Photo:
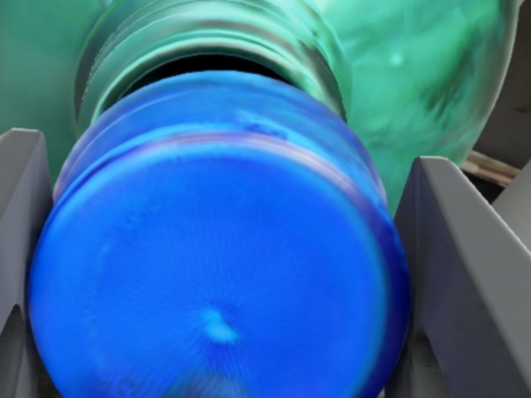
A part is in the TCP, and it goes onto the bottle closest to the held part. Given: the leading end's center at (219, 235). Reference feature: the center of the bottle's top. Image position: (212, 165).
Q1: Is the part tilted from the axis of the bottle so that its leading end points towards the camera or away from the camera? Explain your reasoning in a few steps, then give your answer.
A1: If it were straight, the part would be seen about 28° from end-on
It's seen about 19° from end-on
Its back end leans 28 - 19 = 9° towards the camera, so its leading end points away from the camera
=> Away

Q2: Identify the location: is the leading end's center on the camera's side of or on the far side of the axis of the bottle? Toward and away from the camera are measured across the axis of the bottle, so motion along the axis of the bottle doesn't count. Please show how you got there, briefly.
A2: Leading end at (219, 235), bottle at (212, 165)
Gap along the axis ≈ 5.5 mm
Pushed straight on, it lands at (218, 212)
Its miss has a component of 46.8 px away from the camera
Scale that way ≈ 8.35 px/mm
Offset = 46.8 / 8.35 = 5.6 mm
=> Far side

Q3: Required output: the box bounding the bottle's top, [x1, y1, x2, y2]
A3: [85, 41, 339, 274]

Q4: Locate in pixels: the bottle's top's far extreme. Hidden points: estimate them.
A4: (213, 275)

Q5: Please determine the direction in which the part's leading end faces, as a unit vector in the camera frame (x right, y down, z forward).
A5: [0.00, -0.31, 0.95]

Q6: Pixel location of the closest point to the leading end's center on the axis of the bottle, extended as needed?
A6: (212, 187)
